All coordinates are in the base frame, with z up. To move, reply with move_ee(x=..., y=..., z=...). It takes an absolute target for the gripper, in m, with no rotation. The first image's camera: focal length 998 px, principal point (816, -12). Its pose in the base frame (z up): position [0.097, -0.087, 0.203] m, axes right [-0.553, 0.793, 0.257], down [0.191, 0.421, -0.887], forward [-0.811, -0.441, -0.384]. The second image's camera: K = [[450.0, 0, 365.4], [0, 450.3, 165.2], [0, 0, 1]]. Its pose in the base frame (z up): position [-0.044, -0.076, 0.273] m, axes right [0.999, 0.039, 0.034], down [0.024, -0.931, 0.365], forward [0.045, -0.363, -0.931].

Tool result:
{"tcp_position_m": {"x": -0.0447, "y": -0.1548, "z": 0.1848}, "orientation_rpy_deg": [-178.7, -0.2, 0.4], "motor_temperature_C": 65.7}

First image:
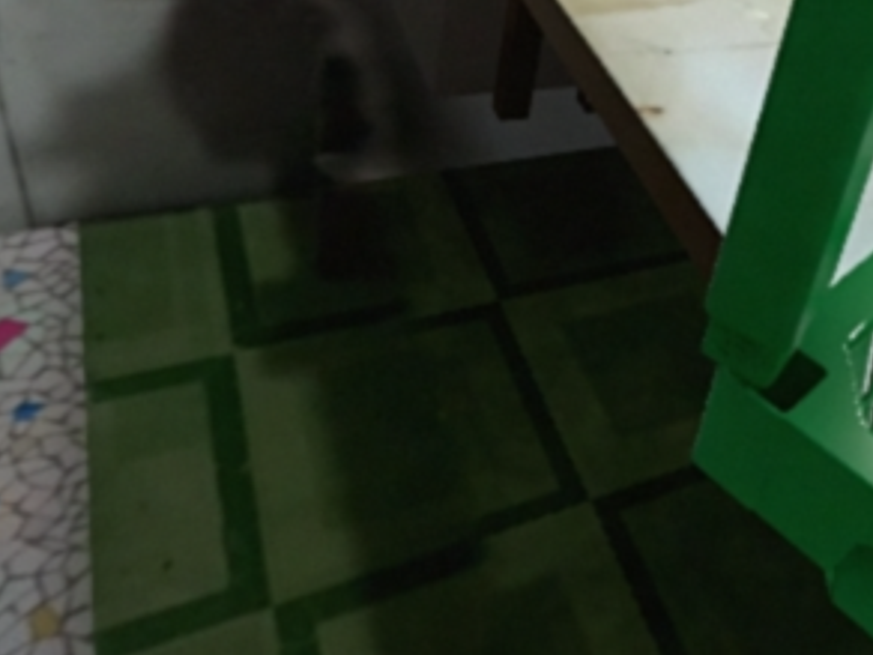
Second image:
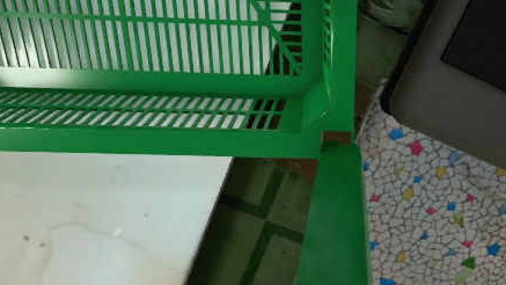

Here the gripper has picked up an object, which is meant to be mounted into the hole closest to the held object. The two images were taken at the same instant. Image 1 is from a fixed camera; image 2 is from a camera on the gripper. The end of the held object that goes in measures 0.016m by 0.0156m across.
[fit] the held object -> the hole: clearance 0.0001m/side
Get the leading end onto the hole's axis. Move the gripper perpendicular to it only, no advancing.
move_ee(x=-0.0490, y=-0.1496, z=0.1848)

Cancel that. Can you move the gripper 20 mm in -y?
move_ee(x=-0.0447, y=-0.1748, z=0.1848)
